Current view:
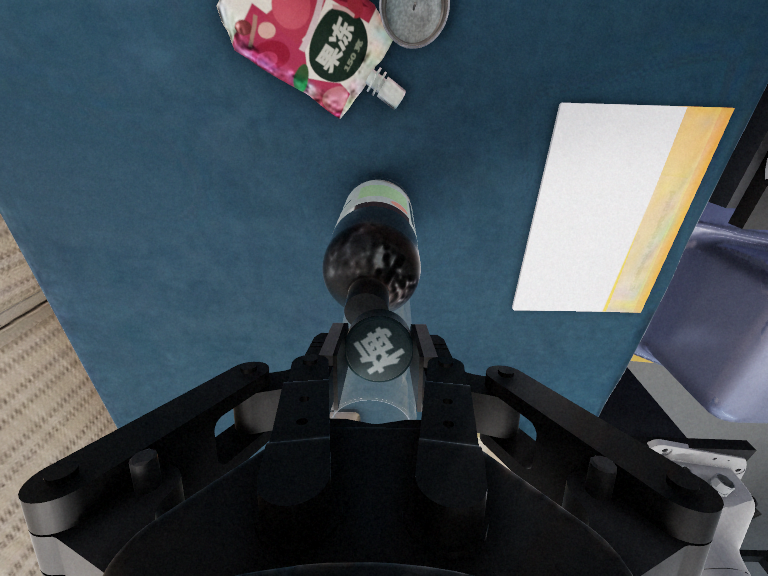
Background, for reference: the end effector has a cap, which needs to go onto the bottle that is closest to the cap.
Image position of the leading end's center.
(379, 340)
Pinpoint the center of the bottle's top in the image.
(366, 312)
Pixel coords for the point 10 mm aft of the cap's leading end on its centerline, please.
(378, 347)
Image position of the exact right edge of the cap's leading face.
(411, 342)
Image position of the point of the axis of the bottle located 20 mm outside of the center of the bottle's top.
(363, 335)
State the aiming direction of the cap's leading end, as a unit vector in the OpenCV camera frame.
[0.00, -0.16, 0.99]
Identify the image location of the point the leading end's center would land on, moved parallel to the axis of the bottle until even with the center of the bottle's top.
(380, 307)
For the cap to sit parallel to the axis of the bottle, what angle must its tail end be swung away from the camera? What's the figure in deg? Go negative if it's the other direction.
21
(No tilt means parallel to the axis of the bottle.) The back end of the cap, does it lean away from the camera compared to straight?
No
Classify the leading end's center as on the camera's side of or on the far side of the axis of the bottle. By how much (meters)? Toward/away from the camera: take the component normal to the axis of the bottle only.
0.0040 m to the camera's side
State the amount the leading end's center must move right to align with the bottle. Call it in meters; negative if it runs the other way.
-0.0074
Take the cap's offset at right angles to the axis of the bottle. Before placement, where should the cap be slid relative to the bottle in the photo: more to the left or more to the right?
It should be slid more to the left.
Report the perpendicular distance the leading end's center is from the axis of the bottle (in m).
0.0084
